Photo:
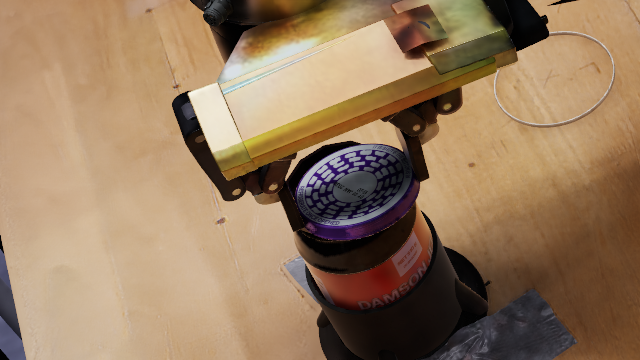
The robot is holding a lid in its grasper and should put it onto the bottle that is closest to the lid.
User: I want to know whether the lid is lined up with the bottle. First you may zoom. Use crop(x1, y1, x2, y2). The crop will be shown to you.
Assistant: crop(210, 40, 530, 360)
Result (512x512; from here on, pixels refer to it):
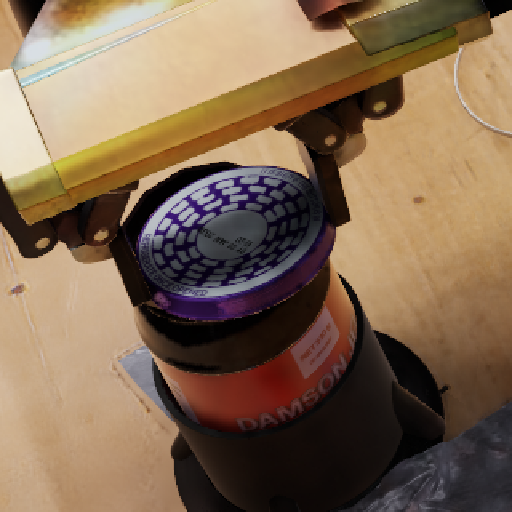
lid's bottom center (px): (237, 250)
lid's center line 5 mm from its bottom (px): (233, 239)
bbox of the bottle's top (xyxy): [118, 161, 285, 303]
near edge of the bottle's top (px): (231, 292)
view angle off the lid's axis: 51°
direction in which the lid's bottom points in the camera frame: [0.28, 0.74, 0.61]
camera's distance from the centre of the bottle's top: 91.0 cm
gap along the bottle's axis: 11.6 mm
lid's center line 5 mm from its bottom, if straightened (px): (233, 241)
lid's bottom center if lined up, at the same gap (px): (190, 210)
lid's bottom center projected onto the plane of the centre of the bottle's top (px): (247, 271)
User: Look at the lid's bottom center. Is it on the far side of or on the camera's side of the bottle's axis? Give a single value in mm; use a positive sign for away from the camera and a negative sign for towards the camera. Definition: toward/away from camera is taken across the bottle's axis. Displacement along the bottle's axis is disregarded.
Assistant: -25.1
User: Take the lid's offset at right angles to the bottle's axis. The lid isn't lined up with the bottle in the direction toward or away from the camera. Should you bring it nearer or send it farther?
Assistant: Farther
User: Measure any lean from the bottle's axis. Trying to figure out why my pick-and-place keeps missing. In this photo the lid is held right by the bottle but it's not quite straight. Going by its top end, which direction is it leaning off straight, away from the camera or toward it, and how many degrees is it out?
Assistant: Away from the camera, 10°
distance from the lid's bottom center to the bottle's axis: 26.4 mm
